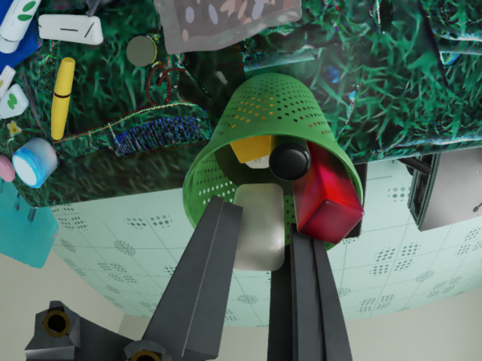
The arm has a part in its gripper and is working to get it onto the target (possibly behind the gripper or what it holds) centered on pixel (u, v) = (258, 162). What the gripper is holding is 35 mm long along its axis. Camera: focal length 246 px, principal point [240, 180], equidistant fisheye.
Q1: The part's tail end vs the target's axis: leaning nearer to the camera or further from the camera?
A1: Nearer
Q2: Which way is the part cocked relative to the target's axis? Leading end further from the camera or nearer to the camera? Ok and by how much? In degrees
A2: Further, 4 degrees
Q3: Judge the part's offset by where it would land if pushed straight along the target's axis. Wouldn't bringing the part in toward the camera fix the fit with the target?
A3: No
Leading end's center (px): [260, 201]
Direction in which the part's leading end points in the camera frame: [0.11, -0.55, 0.83]
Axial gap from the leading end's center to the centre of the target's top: 48.4 mm
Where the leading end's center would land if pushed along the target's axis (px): [264, 148]
